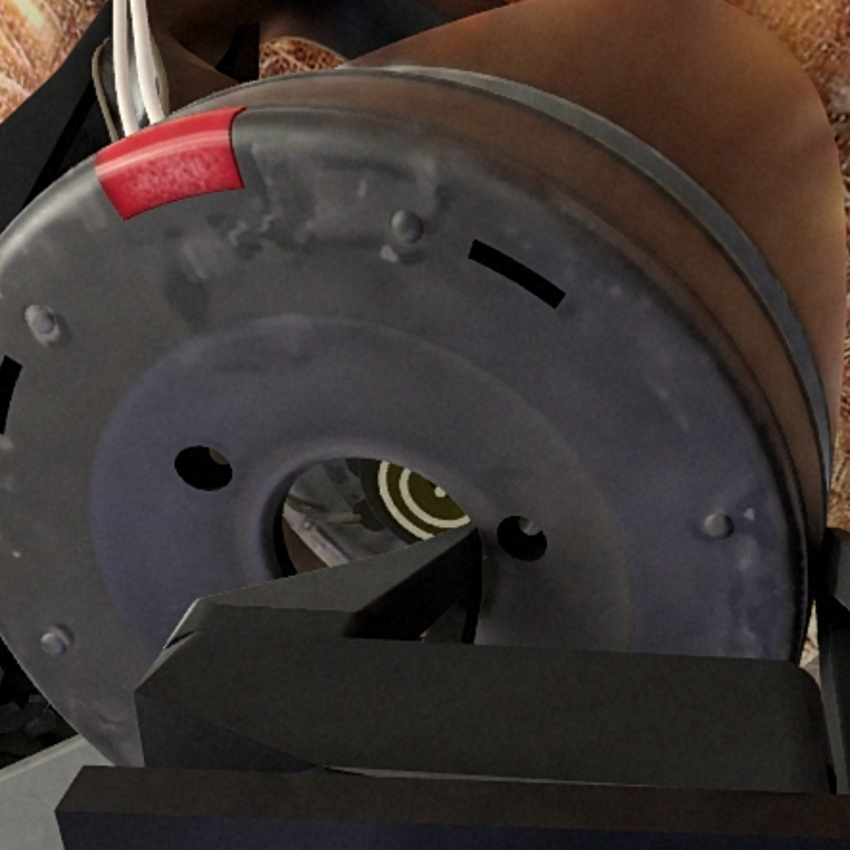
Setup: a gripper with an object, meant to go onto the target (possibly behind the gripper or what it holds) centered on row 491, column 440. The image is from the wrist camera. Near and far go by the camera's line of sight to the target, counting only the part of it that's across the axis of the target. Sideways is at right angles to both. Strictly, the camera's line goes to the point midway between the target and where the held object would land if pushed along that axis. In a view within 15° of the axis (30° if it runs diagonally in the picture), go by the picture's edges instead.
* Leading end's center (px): (420,502)

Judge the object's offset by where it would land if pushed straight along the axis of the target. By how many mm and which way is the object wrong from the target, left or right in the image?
1.8 mm left

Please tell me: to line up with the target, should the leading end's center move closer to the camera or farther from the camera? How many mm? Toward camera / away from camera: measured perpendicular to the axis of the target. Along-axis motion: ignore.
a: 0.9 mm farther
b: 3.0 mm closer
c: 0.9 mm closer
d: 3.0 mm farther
d

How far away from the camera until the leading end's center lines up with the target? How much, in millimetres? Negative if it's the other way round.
3.0
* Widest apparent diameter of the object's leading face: 847 px
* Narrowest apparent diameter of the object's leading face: 691 px
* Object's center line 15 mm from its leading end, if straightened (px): (389,546)
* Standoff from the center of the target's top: 9.6 mm
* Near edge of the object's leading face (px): (651,175)

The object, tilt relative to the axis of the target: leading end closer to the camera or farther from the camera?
Farther
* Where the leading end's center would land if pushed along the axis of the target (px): (439,476)
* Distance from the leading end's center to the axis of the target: 3.5 mm
